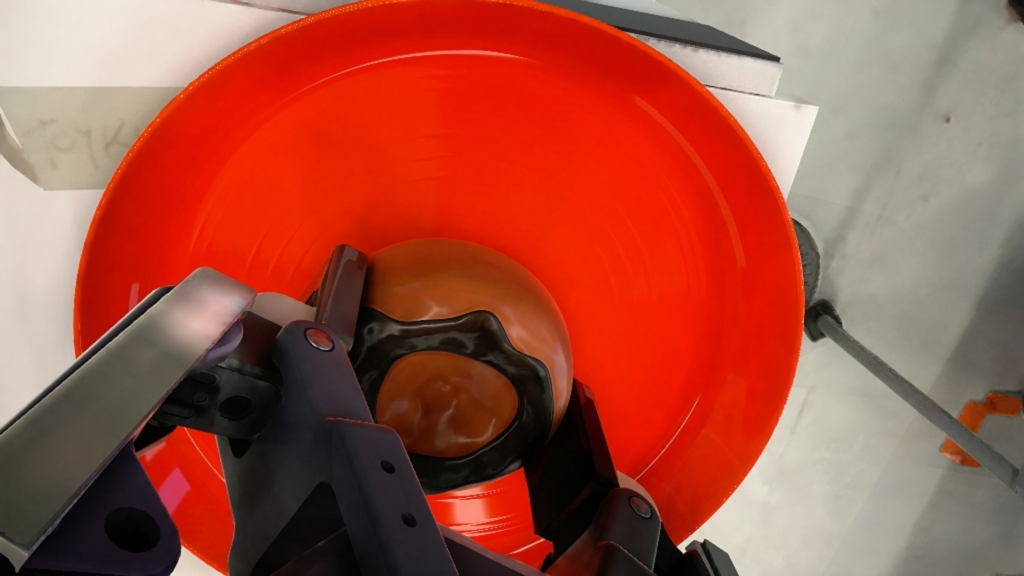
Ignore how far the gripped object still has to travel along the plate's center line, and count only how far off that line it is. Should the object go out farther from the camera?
Yes
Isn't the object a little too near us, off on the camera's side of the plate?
Yes
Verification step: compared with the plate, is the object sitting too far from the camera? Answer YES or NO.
NO
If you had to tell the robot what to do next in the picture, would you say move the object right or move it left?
I'd say move it right.
